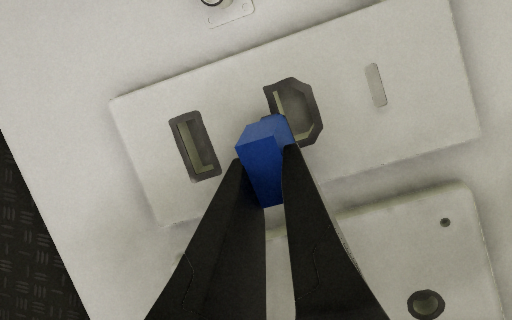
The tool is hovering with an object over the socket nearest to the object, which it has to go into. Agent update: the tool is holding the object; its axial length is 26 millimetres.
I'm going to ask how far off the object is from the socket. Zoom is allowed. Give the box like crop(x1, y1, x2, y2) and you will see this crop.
crop(170, 50, 340, 220)
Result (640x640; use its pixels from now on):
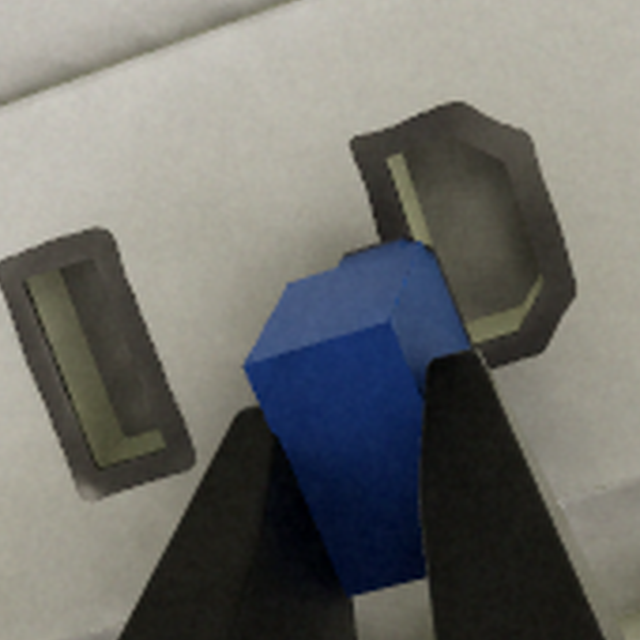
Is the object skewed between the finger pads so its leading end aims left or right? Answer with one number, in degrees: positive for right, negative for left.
0
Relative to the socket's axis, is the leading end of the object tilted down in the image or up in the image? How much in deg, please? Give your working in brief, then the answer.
Leading end at [418, 324]
20 mm back along its center line: [381, 427]
If it were straight, that would be at [394, 380]
The difference has a component of 48.5 px down in the image
At about 12.36 px/mm, that's 48.5 / 12.36 = 3.9 mm
Its rear end leans asin(3.9 / 20) = 11° that way, so its leading end points up in the image
Final answer: up, 11 deg
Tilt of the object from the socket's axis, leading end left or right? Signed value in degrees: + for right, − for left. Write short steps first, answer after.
Leading end at [418, 324]
20 mm back along its center line: [381, 427]
If it were straight, that would be at [394, 380]
The difference has a component of 13.2 px left
At about 12.75 px/mm, that's 13.2 / 12.75 = 1.0 mm
Its rear end leans asin(1.0 / 20) = 3° that way, so its leading end points right
Final answer: 3
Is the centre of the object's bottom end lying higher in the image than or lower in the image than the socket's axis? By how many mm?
lower, 7.1 mm
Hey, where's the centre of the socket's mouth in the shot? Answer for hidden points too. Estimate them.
[471, 240]
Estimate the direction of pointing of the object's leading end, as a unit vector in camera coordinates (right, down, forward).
[0.19, -0.45, 0.87]
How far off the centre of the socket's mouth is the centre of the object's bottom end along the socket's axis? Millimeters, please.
Can't tell exactly from nearly end-on: roughly 0 to 12 mm. A look from the side would settle it.
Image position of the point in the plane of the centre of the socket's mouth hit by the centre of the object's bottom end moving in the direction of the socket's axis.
[421, 316]
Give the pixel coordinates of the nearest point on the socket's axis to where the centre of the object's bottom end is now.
[468, 246]
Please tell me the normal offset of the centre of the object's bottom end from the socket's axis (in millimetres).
8.3 mm
